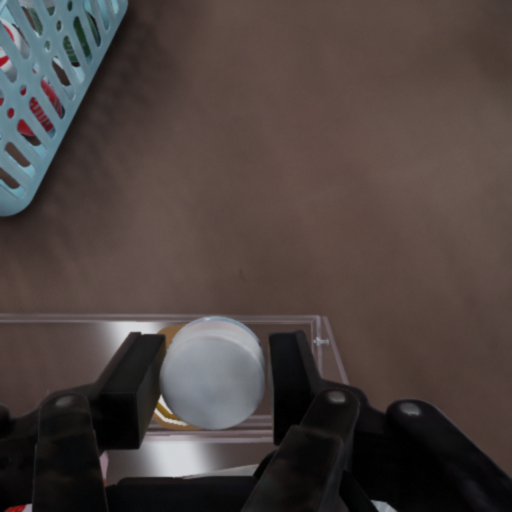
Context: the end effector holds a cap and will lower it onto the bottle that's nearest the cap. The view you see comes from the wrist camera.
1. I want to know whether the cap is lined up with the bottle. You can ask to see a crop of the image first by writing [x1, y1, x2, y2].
[150, 250, 380, 480]
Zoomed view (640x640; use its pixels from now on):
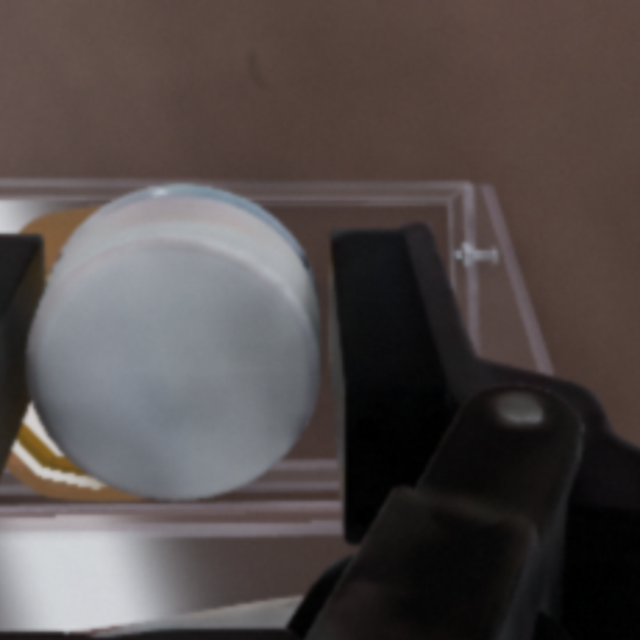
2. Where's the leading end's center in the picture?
(183, 311)
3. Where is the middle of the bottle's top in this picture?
(95, 372)
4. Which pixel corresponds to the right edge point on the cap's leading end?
(320, 313)
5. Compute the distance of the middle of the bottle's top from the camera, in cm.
18.2 cm
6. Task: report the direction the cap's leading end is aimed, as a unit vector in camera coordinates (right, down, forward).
[-0.02, -0.23, 0.97]
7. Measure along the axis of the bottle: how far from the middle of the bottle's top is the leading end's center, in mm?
Unclear when looking along the axis: about 0 to 17 mm. A look from the side would help.
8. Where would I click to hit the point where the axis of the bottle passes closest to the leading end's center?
(84, 379)
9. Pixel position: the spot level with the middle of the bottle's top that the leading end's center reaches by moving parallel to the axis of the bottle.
(186, 309)
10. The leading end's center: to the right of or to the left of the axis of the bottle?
right
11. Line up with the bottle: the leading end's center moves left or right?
left
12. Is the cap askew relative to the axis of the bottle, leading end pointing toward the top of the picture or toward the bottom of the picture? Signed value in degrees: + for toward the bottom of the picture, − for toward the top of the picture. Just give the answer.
-26
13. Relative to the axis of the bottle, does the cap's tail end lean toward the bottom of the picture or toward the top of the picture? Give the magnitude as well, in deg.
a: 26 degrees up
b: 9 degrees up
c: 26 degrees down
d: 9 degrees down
c
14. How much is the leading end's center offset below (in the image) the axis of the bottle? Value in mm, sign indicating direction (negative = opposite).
-9
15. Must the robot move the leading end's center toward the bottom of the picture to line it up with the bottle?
yes
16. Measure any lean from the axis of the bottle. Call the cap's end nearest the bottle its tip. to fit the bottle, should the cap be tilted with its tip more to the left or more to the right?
left
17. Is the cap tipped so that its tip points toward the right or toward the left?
Its tip points toward the right.
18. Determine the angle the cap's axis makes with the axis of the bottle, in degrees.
26
